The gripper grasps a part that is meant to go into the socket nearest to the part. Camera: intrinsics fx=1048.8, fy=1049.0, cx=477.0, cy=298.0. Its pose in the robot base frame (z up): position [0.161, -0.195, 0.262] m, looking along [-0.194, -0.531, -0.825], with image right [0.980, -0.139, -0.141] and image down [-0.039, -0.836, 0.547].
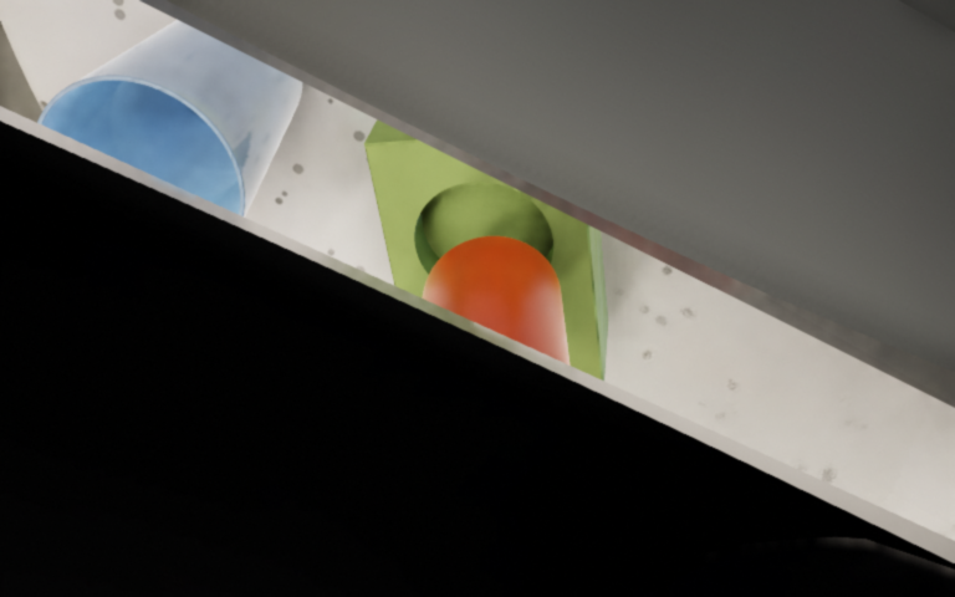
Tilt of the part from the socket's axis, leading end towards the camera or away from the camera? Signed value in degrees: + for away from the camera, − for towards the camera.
11.9

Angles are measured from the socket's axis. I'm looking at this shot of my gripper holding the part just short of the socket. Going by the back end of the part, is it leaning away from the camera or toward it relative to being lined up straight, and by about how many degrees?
Toward the camera, 11.9°
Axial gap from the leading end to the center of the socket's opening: 13 mm

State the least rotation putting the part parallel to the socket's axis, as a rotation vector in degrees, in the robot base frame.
[8, -12, 0]

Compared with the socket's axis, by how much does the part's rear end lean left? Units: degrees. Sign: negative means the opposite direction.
-8.3

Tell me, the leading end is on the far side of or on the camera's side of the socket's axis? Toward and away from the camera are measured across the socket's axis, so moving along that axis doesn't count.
Far side

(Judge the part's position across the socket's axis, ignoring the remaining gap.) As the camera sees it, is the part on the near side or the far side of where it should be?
the far side
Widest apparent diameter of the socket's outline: 140 px
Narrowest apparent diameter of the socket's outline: 118 px

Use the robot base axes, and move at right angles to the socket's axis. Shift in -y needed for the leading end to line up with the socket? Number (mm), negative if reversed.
-8
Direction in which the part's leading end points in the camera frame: [-0.04, -0.40, 0.91]
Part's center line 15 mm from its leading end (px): [495, 323]
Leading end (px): [491, 298]
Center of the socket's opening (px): [483, 244]
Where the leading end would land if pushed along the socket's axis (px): [498, 270]
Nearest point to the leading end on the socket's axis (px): [476, 270]
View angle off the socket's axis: 31.4°

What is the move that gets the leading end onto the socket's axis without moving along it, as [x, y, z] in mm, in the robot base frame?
[-2.8, 8.1, 0.0]

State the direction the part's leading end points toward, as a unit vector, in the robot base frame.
[-0.20, -0.14, -0.97]

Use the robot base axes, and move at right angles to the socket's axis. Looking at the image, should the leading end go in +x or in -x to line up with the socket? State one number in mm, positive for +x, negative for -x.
-3
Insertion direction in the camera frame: [0.14, -0.55, 0.83]
